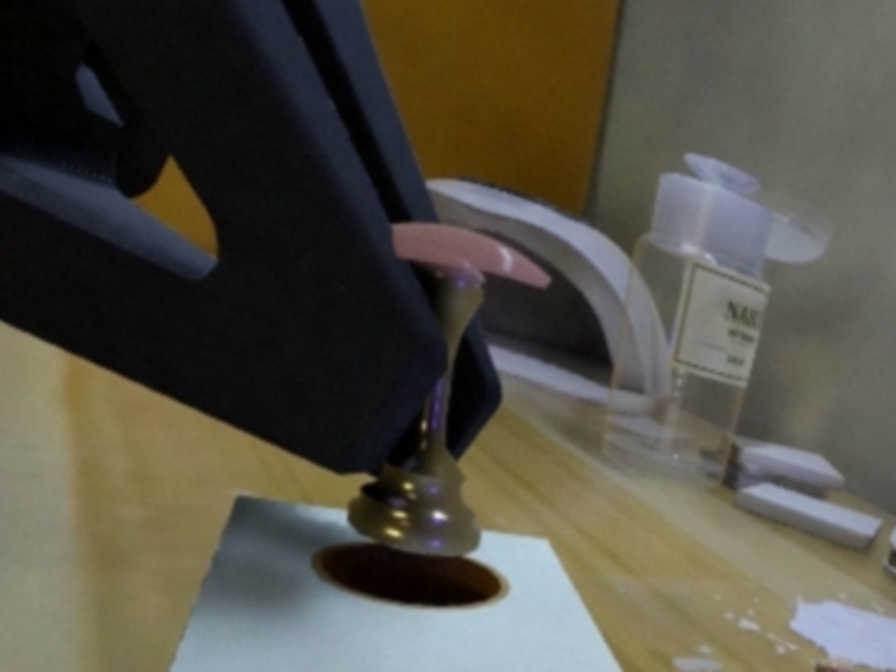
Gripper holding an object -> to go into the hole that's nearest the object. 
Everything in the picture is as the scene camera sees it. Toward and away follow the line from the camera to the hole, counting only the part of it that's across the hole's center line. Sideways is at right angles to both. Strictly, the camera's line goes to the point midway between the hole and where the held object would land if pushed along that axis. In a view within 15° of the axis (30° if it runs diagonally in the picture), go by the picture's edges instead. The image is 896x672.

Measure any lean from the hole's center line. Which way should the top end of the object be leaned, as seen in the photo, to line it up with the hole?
Left
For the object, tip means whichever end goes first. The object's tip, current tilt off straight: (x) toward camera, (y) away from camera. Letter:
x
